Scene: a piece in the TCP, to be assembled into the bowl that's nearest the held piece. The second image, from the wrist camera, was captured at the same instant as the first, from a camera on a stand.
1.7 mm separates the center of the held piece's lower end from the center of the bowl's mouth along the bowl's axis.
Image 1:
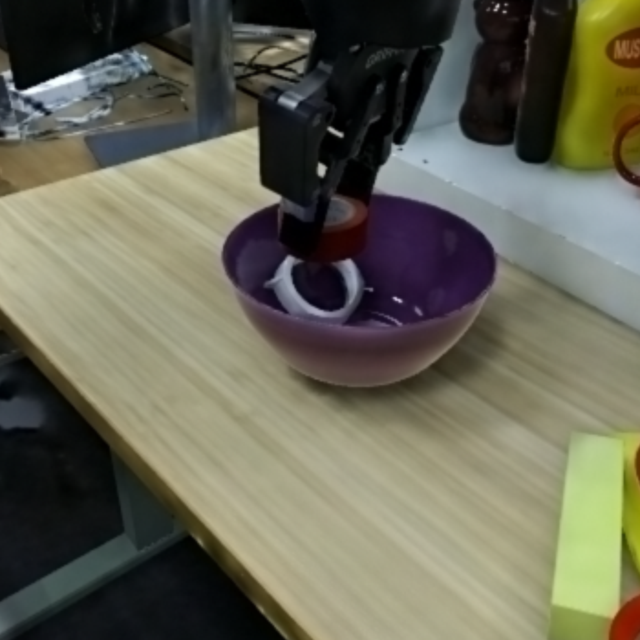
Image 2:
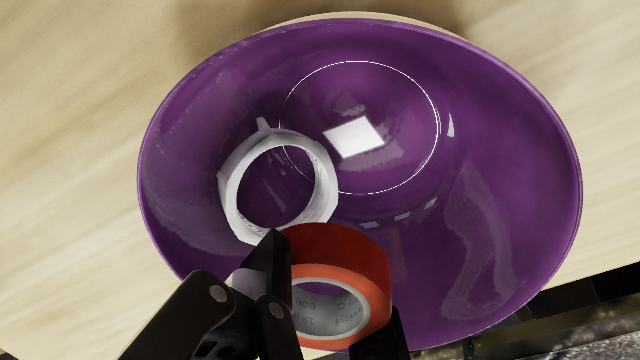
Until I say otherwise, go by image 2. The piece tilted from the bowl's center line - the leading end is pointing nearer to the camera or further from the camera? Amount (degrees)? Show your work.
Leading end at (323, 268)
10 mm back along its center line: (321, 289)
If it were straight, that would be at (321, 289)
The difference has a component of 0.4 px further from the camera
At about 1.76 px/mm, that's 0.4 / 1.76 = 0.2 mm
Its back end leans asin(0.2 / 10) = 1° that way, so its leading end points nearer to the camera
So: 1° nearer
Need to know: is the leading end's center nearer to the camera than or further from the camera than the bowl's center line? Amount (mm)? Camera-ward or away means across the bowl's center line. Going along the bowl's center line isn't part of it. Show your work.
Image 2: leading end at (323, 268), bowl at (350, 230)
Image 1: leading end at (323, 240), bowl at (359, 249)
Let g be the gap along the axis, d the offset away from image 2's camera, and s the offset to the right in image 2
s ≈ -8.4 mm
In image 2 it looks 15.3 mm out along the axis: 0.69 g + 0.72 d + 0.02 s = 15.3
In image 1 it looks -21.0 mm across the axis (right is positive): -0.99 d + 0.14 s = -21.0
Solving: g = 1.5 mm, d = 20.0 mm
So: 20.0 mm further
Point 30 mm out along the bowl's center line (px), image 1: (361, 201)
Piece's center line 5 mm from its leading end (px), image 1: (323, 233)
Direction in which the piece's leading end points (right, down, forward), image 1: [-0.01, 0.87, 0.50]
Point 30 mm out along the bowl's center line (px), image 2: (345, 297)
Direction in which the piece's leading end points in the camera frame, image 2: [0.09, -0.63, 0.77]
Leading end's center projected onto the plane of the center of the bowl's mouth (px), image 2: (323, 265)
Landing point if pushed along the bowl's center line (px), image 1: (323, 243)
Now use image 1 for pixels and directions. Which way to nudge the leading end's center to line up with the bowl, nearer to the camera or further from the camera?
Nearer
